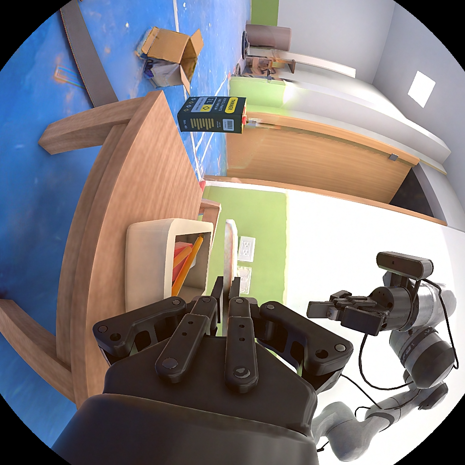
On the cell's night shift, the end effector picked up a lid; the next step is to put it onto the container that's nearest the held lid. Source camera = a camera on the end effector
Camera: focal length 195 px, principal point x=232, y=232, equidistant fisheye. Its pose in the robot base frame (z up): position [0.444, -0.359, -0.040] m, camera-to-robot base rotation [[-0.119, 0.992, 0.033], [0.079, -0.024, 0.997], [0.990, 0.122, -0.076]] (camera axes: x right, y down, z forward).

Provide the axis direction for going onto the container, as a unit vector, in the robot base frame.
[0.00, 0.00, -1.00]
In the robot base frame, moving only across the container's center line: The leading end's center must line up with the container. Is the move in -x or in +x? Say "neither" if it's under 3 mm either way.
-x
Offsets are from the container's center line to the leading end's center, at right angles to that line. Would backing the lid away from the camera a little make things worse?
Yes
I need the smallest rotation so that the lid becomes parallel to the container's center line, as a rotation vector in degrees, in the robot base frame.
[2, 5, 0]
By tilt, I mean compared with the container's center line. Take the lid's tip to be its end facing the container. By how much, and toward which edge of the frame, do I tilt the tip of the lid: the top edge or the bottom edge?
6° toward the top edge
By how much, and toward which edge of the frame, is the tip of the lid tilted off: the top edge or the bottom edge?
6° toward the bottom edge
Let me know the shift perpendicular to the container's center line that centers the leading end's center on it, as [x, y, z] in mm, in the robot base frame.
[-4.1, -19.1, 0.0]
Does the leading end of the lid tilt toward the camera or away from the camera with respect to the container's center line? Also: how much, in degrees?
Toward, 1°
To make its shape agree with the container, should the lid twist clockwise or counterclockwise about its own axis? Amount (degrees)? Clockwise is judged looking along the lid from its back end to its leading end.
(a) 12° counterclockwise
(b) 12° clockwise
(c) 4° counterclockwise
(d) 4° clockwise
c
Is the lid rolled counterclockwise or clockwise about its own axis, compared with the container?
Clockwise
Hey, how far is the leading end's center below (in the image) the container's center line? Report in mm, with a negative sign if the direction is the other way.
-1.0
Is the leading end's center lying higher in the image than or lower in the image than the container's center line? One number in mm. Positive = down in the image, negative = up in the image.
-1.0
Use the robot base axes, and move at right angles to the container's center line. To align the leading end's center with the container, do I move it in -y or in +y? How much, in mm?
Can't tell exactly from this view: somewhere between 31.0 mm -y and 17.0 mm -y. I'd look again from closer, or from another side.
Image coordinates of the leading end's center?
x=229, y=276
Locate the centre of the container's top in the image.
x=195, y=272
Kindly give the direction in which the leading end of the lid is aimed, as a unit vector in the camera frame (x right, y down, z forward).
[-1.00, -0.03, 0.04]
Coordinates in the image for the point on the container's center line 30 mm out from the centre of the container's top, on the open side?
x=221, y=276
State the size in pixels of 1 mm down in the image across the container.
0.9
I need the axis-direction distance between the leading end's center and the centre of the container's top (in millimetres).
36.9 mm
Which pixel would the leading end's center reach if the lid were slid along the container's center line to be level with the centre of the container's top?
x=199, y=272
